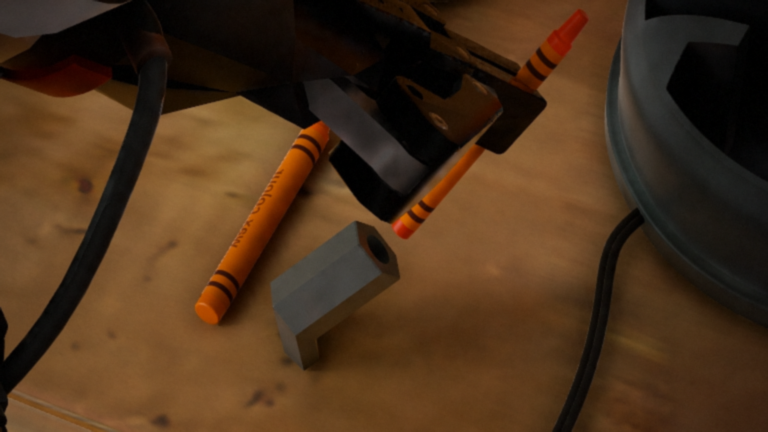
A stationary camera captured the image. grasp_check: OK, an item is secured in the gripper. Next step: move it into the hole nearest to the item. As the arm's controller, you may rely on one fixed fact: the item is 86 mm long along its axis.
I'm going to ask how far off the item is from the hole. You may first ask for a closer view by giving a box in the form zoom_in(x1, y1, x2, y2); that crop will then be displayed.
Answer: zoom_in(330, 140, 530, 340)
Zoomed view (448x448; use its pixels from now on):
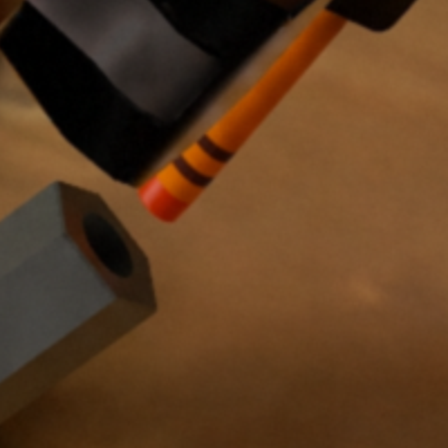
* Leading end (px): (155, 204)
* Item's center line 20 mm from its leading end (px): (247, 96)
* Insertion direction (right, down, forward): [-0.76, 0.56, 0.33]
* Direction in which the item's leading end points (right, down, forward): [-0.60, 0.71, 0.37]
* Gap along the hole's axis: 9 mm
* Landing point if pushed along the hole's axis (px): (105, 241)
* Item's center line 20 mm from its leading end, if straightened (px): (271, 120)
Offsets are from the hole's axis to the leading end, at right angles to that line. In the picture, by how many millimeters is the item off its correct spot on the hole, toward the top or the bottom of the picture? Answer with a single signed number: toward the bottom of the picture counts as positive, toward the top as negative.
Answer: -1 mm
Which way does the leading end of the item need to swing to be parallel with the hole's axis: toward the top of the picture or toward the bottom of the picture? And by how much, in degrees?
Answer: Up, 13°
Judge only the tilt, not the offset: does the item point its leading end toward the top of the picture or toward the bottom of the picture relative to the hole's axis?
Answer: Down
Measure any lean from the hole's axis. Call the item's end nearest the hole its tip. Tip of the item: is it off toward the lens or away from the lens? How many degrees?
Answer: Away from the lens, 3°
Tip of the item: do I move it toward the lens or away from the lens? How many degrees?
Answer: Toward the lens, 3°
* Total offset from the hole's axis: 1 mm
